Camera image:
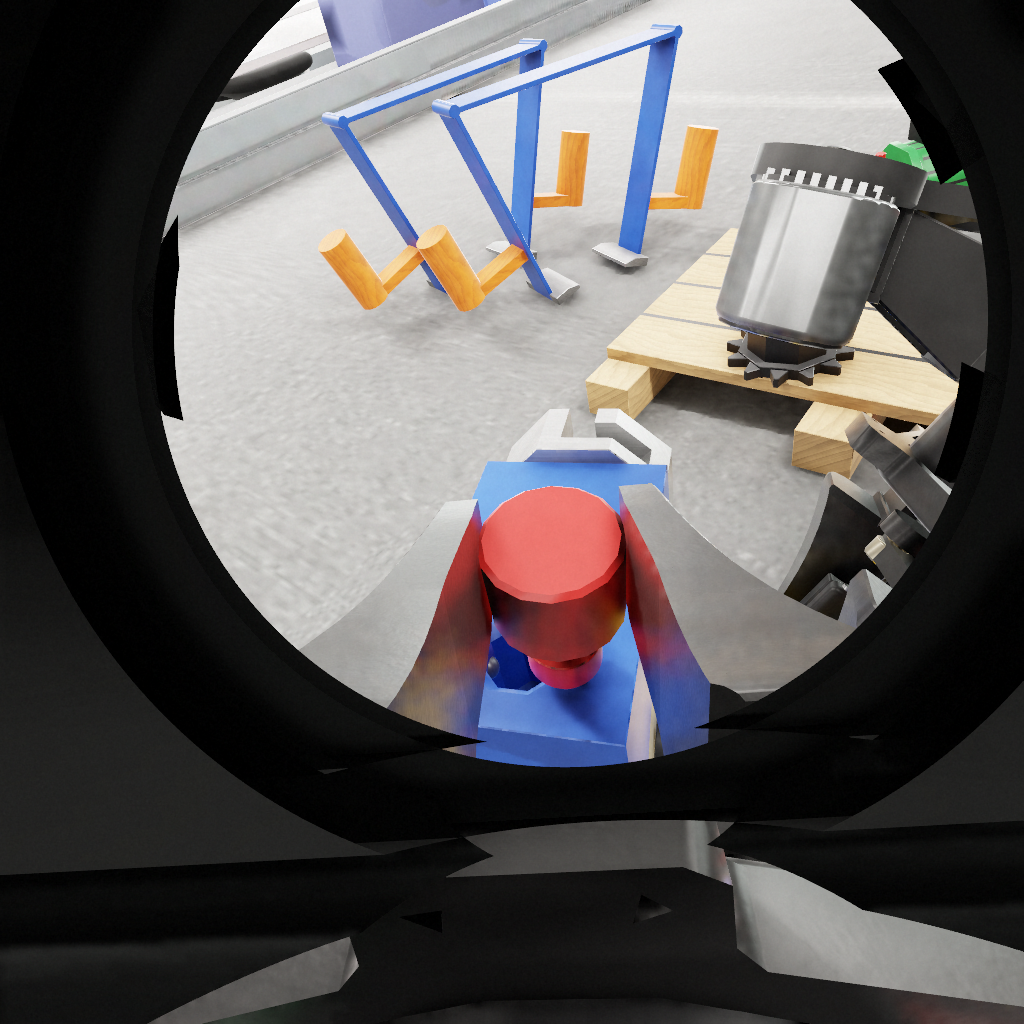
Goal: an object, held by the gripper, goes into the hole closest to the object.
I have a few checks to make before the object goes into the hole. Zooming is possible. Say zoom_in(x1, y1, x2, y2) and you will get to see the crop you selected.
zoom_in(370, 380, 780, 790)
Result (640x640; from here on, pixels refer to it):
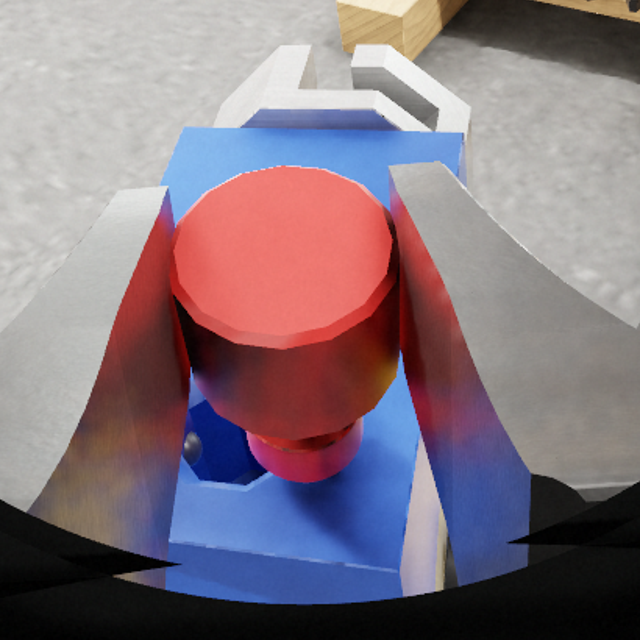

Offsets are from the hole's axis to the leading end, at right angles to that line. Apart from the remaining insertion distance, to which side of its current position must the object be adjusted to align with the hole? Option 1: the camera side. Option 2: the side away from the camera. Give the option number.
2

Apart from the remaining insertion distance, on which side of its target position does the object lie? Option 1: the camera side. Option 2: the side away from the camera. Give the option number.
1

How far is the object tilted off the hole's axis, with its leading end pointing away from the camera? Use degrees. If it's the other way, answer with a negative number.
6.8

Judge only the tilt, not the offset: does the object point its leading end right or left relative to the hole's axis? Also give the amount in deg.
Left, 2.8°

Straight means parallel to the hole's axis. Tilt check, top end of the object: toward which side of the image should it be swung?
Left

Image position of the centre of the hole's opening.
[234, 424]

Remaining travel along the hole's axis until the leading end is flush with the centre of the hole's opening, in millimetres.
2.1 mm

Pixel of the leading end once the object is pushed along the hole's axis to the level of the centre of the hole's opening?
[308, 452]

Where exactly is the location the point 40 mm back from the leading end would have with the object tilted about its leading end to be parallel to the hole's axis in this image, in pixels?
[259, 242]

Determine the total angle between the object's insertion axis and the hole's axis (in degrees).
7.4°
